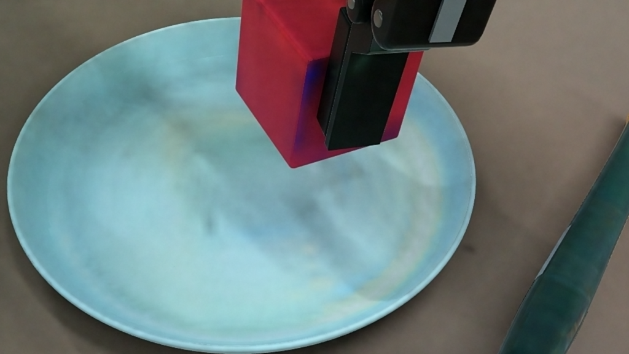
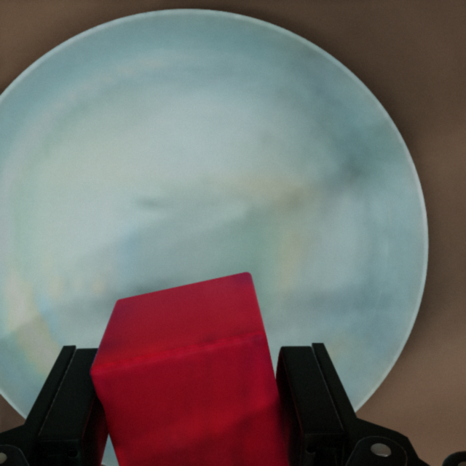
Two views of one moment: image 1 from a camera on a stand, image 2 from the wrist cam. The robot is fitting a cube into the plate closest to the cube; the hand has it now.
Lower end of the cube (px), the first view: (315, 114)
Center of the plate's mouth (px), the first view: (247, 147)
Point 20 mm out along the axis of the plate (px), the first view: (246, 110)
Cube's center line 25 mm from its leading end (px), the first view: (324, 64)
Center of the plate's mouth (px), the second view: (194, 263)
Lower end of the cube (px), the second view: (197, 344)
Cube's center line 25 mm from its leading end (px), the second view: (197, 379)
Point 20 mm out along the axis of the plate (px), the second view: (194, 276)
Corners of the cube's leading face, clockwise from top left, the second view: (115, 298), (250, 269), (275, 387), (148, 414)
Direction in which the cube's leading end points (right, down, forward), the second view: [-0.05, -0.27, 0.96]
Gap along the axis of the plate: 11 mm
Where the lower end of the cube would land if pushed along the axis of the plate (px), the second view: (197, 333)
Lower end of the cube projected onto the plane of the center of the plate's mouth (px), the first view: (314, 134)
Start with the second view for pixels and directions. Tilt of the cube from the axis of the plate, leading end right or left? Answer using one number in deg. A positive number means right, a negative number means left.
+1
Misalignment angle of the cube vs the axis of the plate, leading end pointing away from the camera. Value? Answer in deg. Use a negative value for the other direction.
-5
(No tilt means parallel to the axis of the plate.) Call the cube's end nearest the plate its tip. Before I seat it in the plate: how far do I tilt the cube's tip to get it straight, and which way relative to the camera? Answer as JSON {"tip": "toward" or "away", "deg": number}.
{"tip": "away", "deg": 5}
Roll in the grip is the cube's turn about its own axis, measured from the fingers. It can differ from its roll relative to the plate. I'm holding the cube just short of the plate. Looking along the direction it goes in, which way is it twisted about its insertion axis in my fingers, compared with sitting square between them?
Counterclockwise
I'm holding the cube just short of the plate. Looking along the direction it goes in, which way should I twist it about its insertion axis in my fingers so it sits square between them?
Clockwise
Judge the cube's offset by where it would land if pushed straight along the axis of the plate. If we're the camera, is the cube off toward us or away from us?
away from us
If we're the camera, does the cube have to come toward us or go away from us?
toward us
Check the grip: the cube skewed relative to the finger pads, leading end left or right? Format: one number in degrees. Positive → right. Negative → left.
0
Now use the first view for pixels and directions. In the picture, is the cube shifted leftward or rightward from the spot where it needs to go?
It's shifted rightward.
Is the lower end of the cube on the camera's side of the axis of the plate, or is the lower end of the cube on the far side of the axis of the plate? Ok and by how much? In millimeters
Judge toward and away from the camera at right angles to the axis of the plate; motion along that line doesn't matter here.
9 mm to the far side
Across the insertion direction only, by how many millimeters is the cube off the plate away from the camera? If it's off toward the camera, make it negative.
+9 mm
